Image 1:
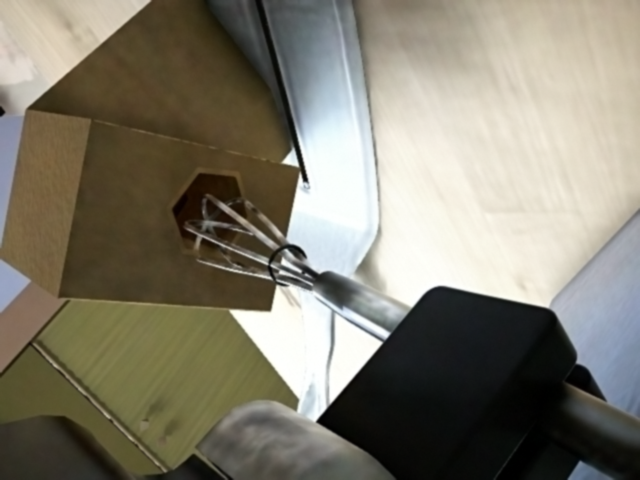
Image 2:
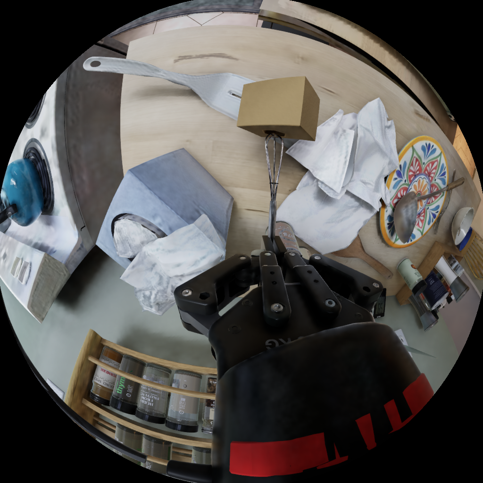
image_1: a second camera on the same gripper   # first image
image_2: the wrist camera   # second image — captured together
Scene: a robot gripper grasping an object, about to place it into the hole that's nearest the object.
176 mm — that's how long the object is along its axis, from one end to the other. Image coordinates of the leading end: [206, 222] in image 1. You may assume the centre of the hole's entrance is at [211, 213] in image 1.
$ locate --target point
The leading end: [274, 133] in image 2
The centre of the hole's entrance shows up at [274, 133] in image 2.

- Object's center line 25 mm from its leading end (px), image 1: [243, 242]
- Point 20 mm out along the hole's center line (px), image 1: [255, 226]
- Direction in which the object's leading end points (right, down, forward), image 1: [-0.47, -0.20, 0.86]
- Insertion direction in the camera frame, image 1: [-0.62, -0.18, 0.76]
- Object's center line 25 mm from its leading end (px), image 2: [274, 158]
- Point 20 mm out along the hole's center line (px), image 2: [271, 152]
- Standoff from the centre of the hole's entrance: 0.6 mm
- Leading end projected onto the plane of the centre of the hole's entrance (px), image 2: [274, 132]
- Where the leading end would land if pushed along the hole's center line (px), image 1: [205, 222]

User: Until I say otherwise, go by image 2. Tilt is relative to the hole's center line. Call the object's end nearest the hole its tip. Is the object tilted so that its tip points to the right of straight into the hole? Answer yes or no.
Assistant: no

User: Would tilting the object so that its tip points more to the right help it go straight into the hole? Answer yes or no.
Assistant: yes

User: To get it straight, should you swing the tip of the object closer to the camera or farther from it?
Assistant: closer

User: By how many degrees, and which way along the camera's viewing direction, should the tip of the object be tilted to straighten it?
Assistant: 7° toward the camera

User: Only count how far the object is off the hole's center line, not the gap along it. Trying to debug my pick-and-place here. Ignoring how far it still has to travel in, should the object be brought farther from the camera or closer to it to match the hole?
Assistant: Farther

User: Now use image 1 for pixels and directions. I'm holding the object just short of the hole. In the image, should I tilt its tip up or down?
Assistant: Down

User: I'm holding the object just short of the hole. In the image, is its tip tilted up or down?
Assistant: Up
